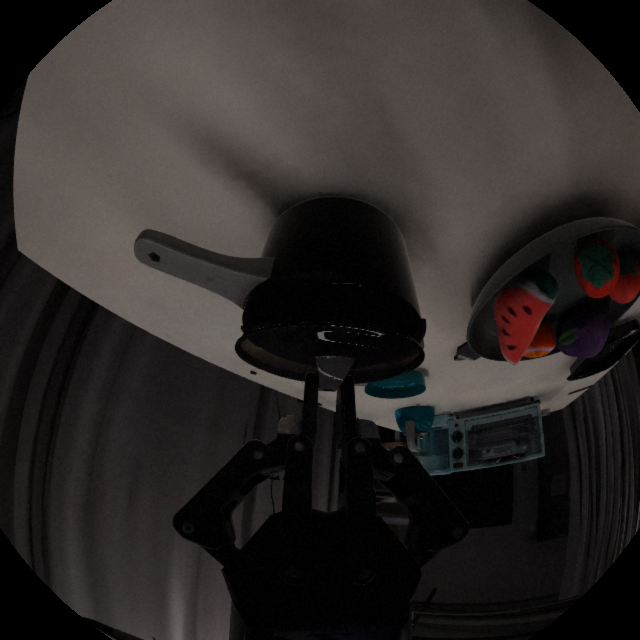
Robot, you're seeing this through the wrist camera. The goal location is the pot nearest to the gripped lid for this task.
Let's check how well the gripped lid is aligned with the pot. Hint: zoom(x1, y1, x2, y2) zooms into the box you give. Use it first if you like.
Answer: zoom(200, 160, 500, 460)
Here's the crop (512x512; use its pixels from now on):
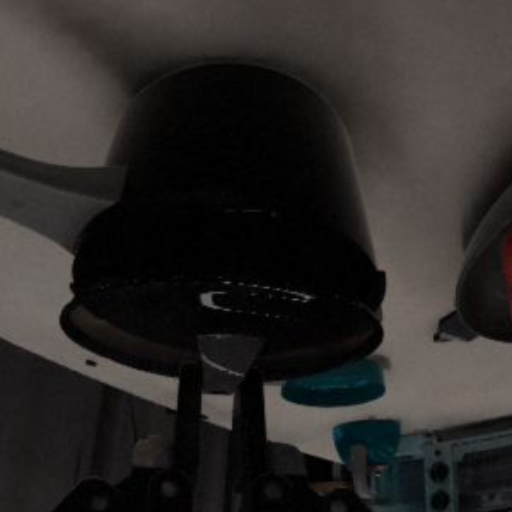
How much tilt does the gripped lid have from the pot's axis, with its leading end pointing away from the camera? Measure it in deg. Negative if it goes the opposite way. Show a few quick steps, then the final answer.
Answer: If it were straight, the gripped lid would be seen about 67° from end-on
It's seen about 73° from end-on
Its rear end leans 73 - 67 = 6° away from the camera, so its leading end points toward the camera
So: -6
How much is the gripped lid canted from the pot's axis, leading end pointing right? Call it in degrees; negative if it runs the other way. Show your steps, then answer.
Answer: Leading end at (221, 333)
20 mm back along its center line: (218, 389)
If it were straight, that would be at (217, 387)
The difference has a component of 0.5 px right
At about 2.95 px/mm, that's 0.5 / 2.95 = 0.2 mm
Its rear end leans asin(0.2 / 20) = 1° that way, so its leading end points left
So: -1
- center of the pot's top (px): (224, 302)
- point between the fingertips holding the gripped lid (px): (218, 380)
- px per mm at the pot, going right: 2.7
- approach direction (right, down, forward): [0.07, -0.86, 0.51]
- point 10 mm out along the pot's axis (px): (223, 327)
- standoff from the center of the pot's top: 12.8 mm
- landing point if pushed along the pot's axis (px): (223, 301)
